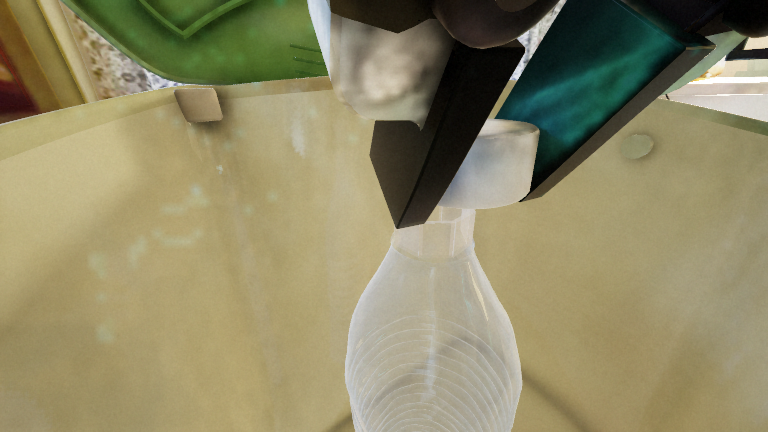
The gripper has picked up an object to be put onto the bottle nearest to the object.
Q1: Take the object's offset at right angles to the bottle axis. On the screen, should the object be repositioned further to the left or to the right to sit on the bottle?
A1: It should be repositioned further to the left.
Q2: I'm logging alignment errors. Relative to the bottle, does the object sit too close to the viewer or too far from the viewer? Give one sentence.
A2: It sits too close to the viewer.
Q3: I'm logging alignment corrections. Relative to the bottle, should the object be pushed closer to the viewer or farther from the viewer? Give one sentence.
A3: It should be pushed farther from the viewer.
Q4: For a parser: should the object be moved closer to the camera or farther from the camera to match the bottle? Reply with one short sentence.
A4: It should be moved farther from the camera.
